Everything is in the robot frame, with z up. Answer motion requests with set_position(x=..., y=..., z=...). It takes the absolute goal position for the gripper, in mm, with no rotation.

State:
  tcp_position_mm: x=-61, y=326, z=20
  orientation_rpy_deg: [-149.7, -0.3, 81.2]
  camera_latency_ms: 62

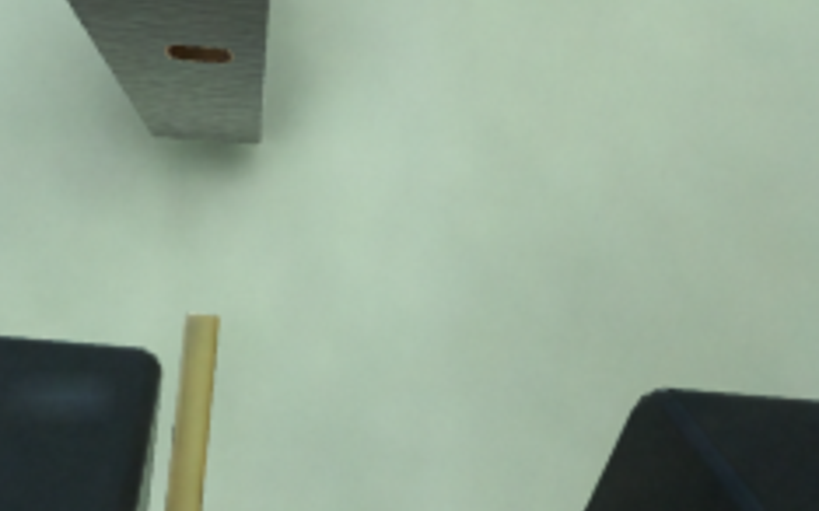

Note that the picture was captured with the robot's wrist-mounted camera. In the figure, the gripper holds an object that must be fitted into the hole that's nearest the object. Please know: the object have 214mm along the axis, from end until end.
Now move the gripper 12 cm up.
set_position(x=-61, y=326, z=140)
